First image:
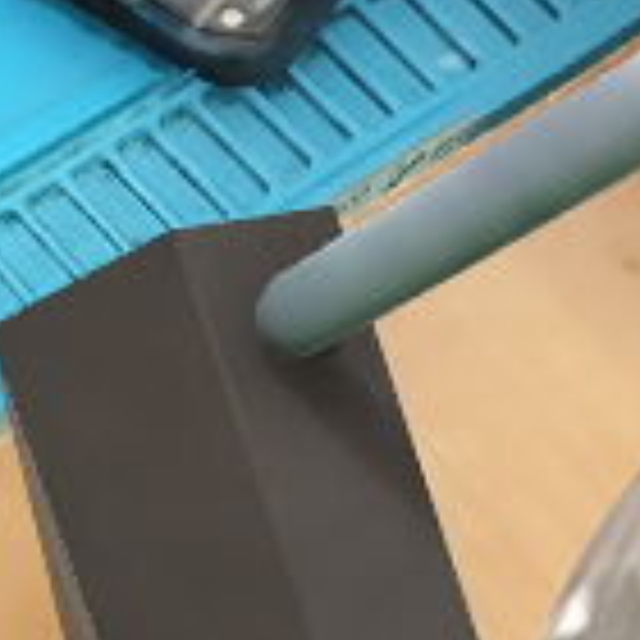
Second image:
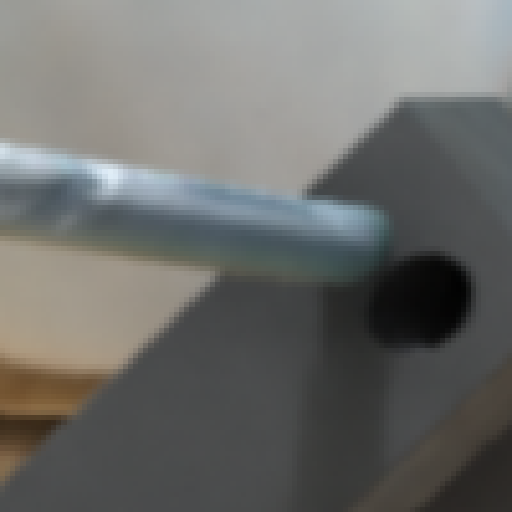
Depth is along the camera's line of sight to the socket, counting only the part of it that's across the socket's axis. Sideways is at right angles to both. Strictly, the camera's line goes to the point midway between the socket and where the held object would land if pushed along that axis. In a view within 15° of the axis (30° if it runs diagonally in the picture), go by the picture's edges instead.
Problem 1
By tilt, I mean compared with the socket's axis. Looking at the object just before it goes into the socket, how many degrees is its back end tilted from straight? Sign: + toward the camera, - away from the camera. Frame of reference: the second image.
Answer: +2°

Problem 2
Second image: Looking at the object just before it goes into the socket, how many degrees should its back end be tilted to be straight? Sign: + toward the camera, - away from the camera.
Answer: -2°

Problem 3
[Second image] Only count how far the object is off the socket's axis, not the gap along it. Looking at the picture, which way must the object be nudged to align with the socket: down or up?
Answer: Down

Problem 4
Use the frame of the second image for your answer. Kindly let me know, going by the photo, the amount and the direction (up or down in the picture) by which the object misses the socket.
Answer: Up, 4.2 mm

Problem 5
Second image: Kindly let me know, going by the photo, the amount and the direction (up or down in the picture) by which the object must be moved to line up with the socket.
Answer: Down, 4.2 mm

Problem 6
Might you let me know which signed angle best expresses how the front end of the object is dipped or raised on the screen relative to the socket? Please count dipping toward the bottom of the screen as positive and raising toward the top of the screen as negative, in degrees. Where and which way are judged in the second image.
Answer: +5°

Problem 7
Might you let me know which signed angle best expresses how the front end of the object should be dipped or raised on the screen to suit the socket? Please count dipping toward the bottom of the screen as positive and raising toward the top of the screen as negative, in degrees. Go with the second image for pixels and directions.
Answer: -5°

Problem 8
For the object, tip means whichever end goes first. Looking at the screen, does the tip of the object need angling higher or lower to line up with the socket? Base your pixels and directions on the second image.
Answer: Higher

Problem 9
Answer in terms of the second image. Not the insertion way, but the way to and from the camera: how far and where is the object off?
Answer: 3.1 mm too far from the camera

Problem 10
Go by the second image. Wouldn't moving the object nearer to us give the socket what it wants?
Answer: Yes

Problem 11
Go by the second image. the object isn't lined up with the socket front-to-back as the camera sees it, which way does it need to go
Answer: forward, toward the camera
